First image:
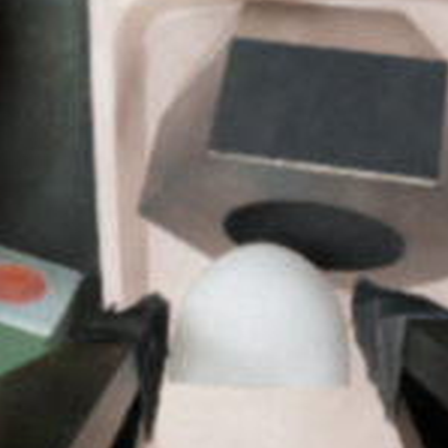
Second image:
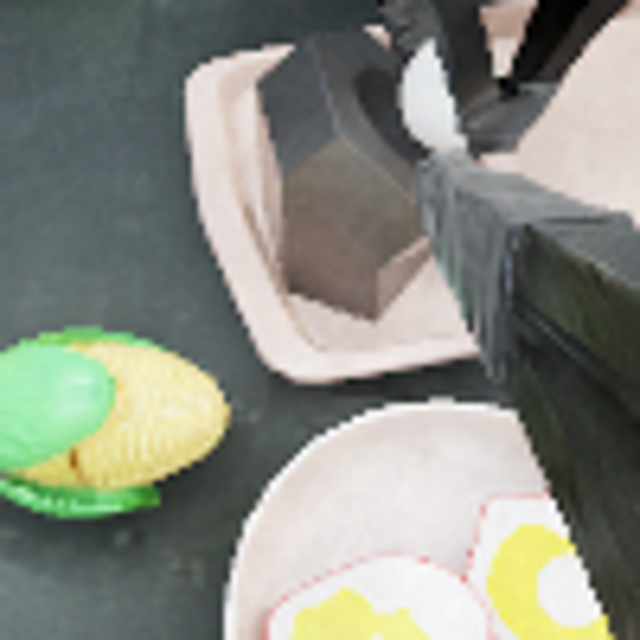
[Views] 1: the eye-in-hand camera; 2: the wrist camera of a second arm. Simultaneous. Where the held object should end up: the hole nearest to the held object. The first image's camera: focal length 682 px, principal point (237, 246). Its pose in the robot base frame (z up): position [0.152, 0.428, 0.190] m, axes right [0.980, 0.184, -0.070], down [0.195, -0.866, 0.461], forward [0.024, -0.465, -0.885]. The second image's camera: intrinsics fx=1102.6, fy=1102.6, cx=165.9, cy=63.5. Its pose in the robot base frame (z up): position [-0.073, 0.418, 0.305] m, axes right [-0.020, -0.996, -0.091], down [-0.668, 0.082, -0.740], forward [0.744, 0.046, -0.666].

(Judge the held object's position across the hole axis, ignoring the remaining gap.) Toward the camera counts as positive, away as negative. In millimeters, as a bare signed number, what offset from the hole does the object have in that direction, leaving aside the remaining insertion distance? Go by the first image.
3.4
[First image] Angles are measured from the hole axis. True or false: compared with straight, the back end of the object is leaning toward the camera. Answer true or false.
false
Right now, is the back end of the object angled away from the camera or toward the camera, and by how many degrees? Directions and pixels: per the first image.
Away from the camera, 9 degrees
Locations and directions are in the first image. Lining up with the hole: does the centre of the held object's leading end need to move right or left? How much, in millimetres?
Right, 10.6 mm
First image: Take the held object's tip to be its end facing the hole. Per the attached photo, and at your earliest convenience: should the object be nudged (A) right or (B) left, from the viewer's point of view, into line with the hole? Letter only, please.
A
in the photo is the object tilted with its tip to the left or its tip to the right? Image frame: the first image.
left
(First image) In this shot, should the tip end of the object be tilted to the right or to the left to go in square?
It should be tilted to the right.
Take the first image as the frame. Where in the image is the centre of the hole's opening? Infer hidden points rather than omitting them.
(311, 239)
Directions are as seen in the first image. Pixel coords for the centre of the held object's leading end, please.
(262, 244)
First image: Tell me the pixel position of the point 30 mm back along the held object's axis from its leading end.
(258, 384)
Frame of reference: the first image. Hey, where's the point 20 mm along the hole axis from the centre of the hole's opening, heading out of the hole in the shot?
(298, 326)
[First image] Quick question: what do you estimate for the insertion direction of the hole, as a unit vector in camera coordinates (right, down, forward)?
[0.18, -0.93, 0.33]
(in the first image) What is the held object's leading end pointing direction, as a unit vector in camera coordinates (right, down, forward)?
[0.03, -0.98, 0.18]
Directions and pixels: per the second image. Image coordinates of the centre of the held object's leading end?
(412, 133)
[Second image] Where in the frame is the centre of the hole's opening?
(402, 118)
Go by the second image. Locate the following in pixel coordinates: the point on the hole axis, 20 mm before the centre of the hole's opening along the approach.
(449, 81)
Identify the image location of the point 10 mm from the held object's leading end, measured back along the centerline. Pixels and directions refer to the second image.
(438, 113)
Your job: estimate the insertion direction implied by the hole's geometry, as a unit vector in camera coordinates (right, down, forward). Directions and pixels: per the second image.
[-0.61, 0.60, 0.52]
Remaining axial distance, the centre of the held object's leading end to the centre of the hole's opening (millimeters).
4.1 mm
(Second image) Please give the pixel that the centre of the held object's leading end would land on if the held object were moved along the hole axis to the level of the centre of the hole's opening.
(403, 140)
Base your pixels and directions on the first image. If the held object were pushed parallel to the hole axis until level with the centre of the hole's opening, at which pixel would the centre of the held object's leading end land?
(265, 226)
